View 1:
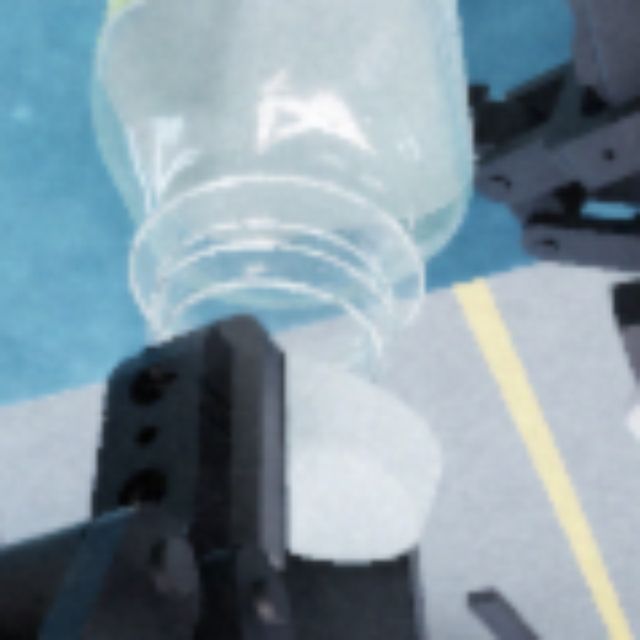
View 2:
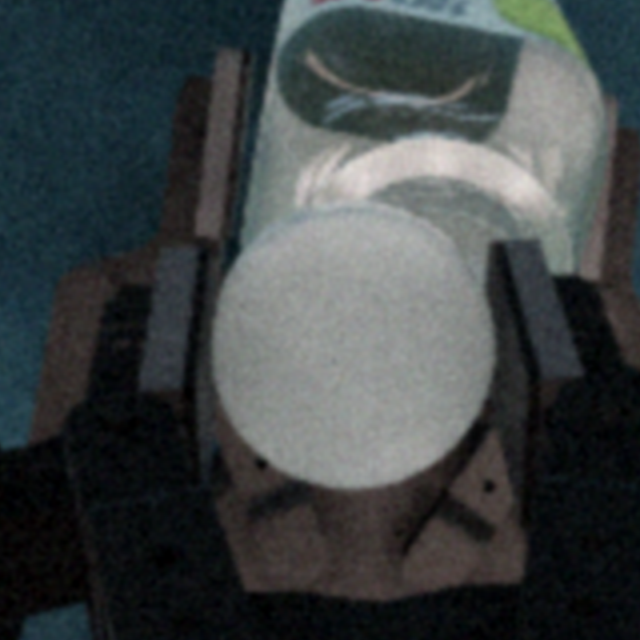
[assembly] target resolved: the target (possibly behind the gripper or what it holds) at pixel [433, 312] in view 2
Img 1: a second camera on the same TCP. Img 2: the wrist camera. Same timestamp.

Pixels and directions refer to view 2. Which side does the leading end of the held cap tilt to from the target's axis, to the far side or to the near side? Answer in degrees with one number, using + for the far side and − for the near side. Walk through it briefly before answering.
If it were straight, the held cap would be seen about 26° from end-on
It's seen about 11° from end-on
Its back end leans 26 - 11 = 15° to the near side, so its leading end points to the far side
Answer: +15
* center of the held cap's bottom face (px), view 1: (311, 432)
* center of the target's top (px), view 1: (269, 357)
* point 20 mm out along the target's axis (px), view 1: (259, 478)
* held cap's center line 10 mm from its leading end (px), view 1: (290, 491)
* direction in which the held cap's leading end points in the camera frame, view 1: [0.32, -0.78, 0.54]
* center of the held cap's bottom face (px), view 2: (351, 336)
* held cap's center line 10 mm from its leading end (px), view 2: (353, 349)
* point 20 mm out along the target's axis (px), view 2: (438, 376)
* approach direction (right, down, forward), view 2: [-0.02, -0.38, 0.93]
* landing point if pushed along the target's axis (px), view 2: (351, 319)
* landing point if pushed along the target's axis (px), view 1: (313, 400)
